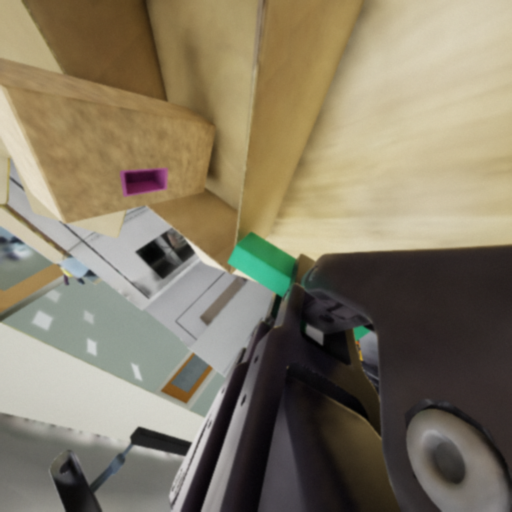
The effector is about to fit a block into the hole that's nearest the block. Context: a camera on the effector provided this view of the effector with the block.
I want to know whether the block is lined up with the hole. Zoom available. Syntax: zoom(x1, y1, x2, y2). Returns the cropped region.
zoom(80, 100, 360, 380)
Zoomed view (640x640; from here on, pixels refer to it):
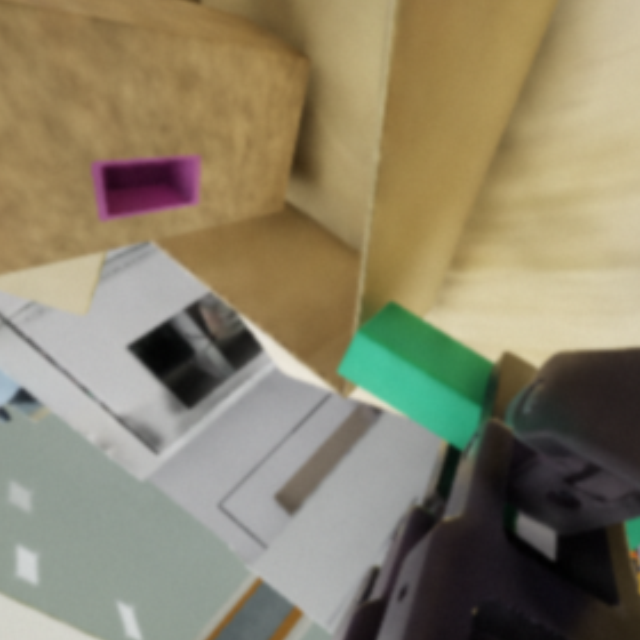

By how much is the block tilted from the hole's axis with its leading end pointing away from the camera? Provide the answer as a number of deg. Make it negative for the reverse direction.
-7

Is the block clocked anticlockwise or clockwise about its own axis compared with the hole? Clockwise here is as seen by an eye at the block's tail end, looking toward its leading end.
clockwise

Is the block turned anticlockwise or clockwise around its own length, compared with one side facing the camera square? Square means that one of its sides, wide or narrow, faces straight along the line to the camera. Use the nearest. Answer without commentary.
anticlockwise

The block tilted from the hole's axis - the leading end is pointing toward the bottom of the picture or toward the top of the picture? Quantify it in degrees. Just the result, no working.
down, 6°

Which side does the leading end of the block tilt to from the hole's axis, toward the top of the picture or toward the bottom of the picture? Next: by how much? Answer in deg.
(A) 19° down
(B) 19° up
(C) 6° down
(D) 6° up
C
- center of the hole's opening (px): [153, 186]
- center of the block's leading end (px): [365, 333]
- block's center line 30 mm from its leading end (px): [453, 387]
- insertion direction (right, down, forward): [-0.78, -0.60, 0.16]
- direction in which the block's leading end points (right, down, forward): [-0.85, -0.53, 0.03]
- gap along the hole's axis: 86.1 mm
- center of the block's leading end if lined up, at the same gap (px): [356, 344]
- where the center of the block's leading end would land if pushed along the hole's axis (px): [161, 176]
